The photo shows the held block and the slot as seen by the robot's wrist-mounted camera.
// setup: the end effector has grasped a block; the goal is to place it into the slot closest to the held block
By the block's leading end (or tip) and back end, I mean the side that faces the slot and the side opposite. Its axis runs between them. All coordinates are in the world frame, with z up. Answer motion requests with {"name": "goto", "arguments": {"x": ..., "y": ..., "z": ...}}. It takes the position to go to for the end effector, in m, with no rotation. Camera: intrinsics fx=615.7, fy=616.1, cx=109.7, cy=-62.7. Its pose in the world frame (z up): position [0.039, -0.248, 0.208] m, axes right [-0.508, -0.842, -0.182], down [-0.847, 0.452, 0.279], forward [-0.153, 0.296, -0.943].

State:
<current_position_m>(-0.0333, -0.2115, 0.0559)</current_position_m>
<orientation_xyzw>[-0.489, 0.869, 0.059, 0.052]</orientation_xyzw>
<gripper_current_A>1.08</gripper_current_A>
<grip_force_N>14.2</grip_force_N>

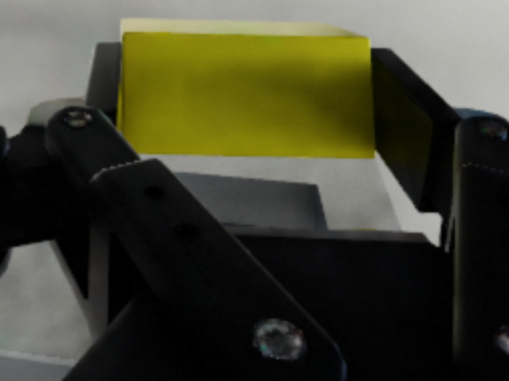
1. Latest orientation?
[-0.489, 0.869, 0.059, 0.052]
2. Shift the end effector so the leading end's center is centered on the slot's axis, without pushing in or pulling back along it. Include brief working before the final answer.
Now at (-0.0333, -0.2115, 0.0559)
Move by (0.0025, 0.0044, -0.0115)
x: -0.0333 + 0.0025 = -0.0308
y: -0.2115 + 0.0044 = -0.2071
z: 0.0559 - 0.0115 = 0.0444
Answer: {"name": "goto", "arguments": {"x": -0.0308, "y": -0.2071, "z": 0.0444}}
